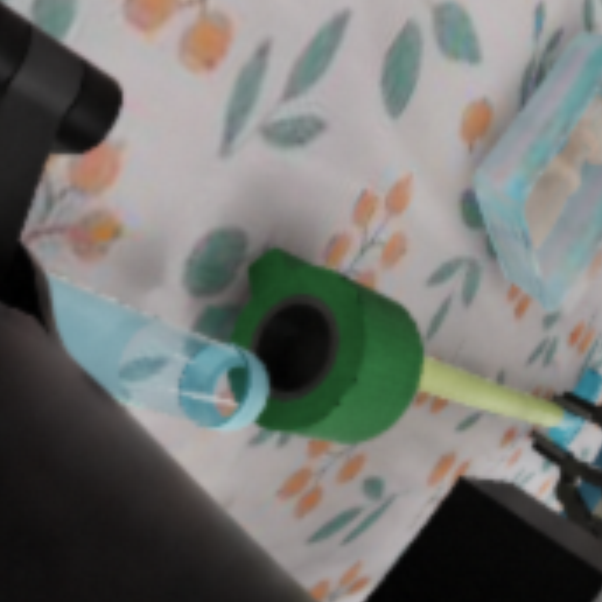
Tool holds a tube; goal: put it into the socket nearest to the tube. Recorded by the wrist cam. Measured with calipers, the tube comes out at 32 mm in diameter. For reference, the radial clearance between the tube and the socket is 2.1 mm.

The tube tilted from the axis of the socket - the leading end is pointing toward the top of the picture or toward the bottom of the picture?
down
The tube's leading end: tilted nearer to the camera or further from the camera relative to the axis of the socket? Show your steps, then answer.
Leading end at (236, 392)
50 mm back along its center line: (145, 362)
If it were straight, that would be at (138, 364)
The difference has a component of 6.2 px nearer to the camera
At about 2.04 px/mm, that's 6.2 / 2.04 = 3.0 mm
Its back end leans asin(3.0 / 50) = 3° that way, so its leading end points further from the camera
Answer: further
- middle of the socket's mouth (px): (292, 347)
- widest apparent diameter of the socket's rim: 92 px
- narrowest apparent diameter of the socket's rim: 71 px
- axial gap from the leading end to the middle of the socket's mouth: 23.8 mm
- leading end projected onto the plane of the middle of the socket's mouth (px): (275, 402)
